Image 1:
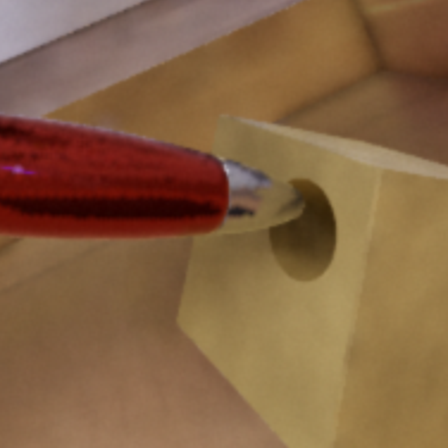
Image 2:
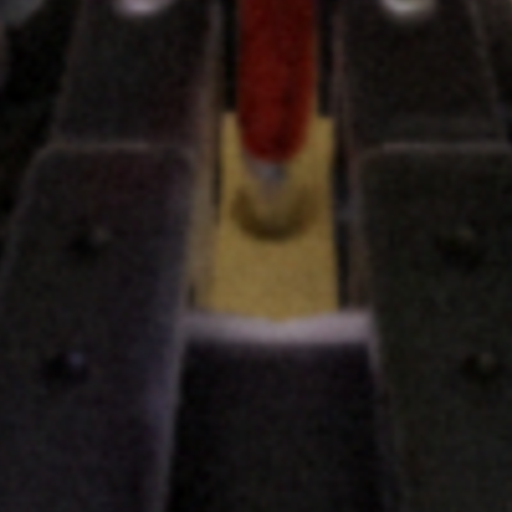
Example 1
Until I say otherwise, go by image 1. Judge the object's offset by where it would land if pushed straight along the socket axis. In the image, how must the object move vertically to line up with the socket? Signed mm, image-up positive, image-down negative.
-3.3 mm
